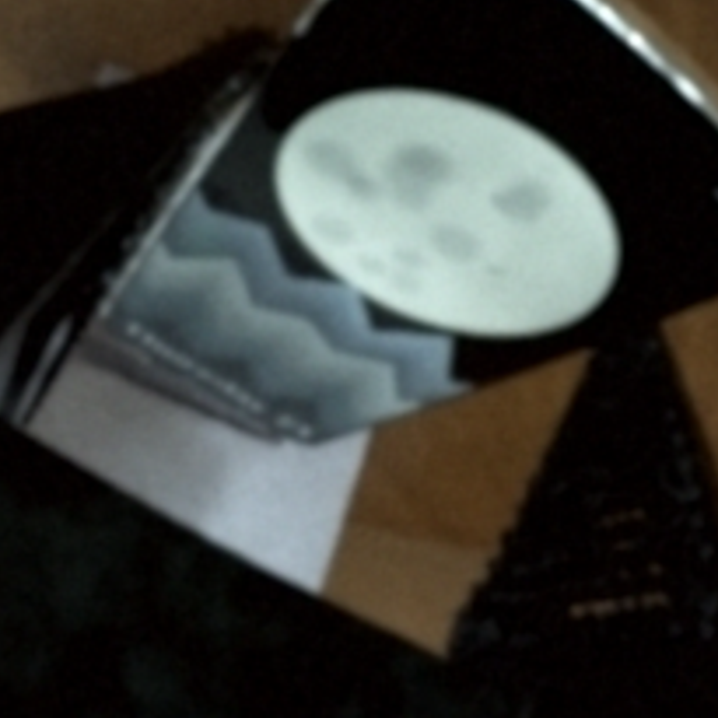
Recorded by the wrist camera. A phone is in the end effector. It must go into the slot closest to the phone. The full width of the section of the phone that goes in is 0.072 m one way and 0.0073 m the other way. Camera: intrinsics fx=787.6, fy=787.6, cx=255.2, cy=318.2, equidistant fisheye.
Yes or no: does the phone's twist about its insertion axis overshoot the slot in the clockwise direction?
Yes

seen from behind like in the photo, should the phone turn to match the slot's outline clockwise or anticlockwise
anticlockwise

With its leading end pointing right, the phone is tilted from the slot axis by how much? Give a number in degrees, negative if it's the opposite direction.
-2

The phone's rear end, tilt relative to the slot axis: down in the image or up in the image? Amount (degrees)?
Up, 2 degrees

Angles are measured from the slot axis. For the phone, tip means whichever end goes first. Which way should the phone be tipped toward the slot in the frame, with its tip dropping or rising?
rising

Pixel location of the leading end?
(208, 379)

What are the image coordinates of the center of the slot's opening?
(185, 392)

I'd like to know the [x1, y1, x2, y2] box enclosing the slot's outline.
[76, 332, 288, 448]

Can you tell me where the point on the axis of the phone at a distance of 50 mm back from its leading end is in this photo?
(278, 331)

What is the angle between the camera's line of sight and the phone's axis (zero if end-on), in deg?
23 degrees

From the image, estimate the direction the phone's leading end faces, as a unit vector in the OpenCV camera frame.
[-0.37, 0.29, 0.88]

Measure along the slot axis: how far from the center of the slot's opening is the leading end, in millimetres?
Unclear from this far: roughly 11 to 37 mm. A closer look would settle it.

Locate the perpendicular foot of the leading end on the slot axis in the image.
(214, 373)

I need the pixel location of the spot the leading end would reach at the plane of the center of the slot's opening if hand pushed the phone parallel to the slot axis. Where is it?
(180, 397)
